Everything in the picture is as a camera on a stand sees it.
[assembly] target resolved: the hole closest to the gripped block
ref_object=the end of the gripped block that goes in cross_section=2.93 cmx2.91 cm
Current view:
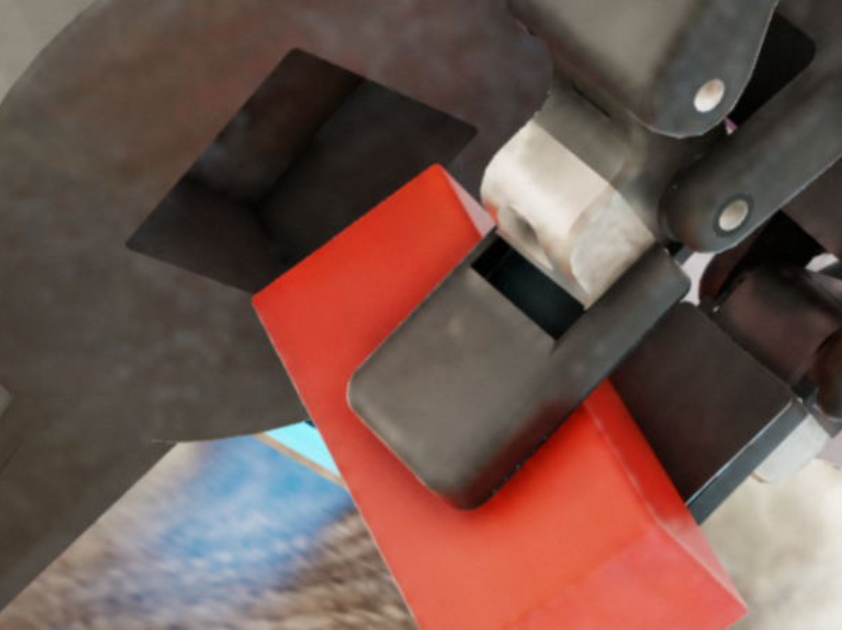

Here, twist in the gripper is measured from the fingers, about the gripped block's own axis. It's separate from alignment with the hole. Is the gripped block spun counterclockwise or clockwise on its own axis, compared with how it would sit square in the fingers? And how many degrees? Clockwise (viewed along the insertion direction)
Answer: 0 degrees
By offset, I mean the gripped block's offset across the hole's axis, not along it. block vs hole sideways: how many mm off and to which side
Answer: 4 mm, right
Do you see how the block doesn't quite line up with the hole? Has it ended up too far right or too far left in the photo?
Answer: It's ended up too far right.
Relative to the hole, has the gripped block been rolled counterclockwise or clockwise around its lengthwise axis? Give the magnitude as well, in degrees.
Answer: clockwise, 16 degrees
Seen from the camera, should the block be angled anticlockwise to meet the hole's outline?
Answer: Yes
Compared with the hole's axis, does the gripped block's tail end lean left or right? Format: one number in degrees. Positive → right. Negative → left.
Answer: -1
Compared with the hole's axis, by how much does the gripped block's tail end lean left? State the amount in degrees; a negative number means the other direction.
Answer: 1
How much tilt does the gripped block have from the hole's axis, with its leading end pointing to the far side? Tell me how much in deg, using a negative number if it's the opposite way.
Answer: -1
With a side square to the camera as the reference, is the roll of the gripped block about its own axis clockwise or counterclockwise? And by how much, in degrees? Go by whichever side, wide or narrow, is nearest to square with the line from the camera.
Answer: counterclockwise, 11 degrees
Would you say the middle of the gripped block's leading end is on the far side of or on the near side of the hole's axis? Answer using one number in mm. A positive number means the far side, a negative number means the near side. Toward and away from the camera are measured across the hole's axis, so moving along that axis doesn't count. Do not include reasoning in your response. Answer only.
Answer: 8
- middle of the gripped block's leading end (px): [395, 279]
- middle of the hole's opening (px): [304, 187]
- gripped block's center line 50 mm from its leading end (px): [564, 577]
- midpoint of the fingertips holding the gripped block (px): [466, 513]
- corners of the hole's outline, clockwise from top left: [295, 44], [481, 129], [313, 315], [121, 246]
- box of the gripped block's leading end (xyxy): [246, 157, 536, 391]
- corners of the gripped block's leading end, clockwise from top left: [246, 297], [437, 157], [536, 262], [356, 391]
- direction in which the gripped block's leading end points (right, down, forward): [-0.39, -0.67, 0.63]
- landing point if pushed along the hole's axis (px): [351, 204]
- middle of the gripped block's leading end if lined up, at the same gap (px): [348, 262]
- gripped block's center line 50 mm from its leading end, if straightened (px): [568, 571]
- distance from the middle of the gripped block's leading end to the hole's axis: 9 mm
